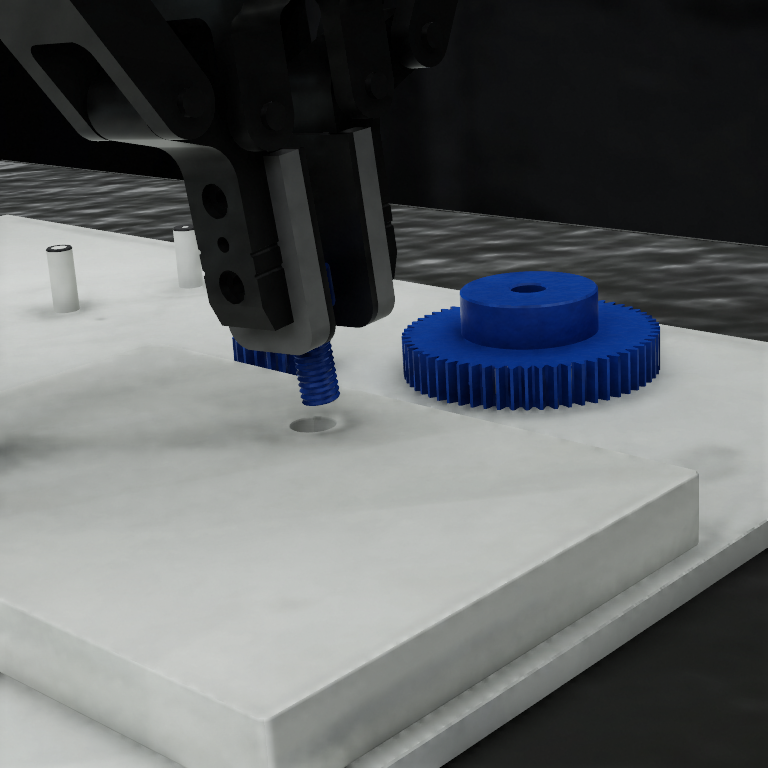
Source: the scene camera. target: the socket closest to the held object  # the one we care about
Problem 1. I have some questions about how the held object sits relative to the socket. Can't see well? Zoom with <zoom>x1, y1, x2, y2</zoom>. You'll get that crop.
<zoom>250, 300, 390, 440</zoom>
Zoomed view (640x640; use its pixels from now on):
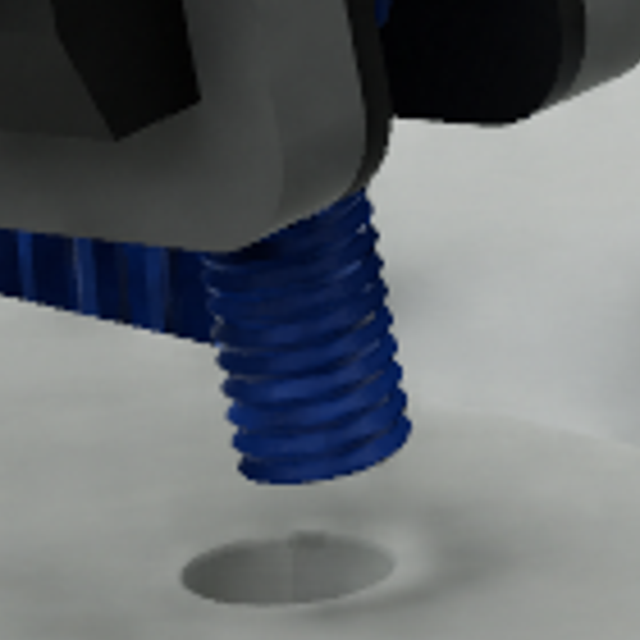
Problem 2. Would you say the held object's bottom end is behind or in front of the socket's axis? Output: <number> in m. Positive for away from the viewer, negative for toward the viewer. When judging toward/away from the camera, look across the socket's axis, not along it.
0.0021
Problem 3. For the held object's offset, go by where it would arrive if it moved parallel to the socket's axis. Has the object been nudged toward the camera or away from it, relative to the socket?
Away from it
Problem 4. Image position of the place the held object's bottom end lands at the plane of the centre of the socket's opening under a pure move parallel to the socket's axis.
[331, 545]
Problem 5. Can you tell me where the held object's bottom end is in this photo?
[324, 450]
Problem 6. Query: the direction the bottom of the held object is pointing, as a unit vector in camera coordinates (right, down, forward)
[0.15, 0.93, 0.33]
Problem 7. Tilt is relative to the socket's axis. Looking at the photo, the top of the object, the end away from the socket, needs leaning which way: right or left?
right
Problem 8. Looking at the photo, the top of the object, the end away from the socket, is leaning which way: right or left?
left
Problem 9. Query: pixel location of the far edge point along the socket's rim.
[285, 530]
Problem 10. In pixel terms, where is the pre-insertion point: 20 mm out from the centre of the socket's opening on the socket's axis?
[253, 117]
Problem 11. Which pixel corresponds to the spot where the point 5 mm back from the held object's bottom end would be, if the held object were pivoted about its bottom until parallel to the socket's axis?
[316, 340]
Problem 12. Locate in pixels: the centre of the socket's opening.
[288, 565]
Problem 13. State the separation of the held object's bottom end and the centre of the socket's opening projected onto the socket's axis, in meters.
0.0043
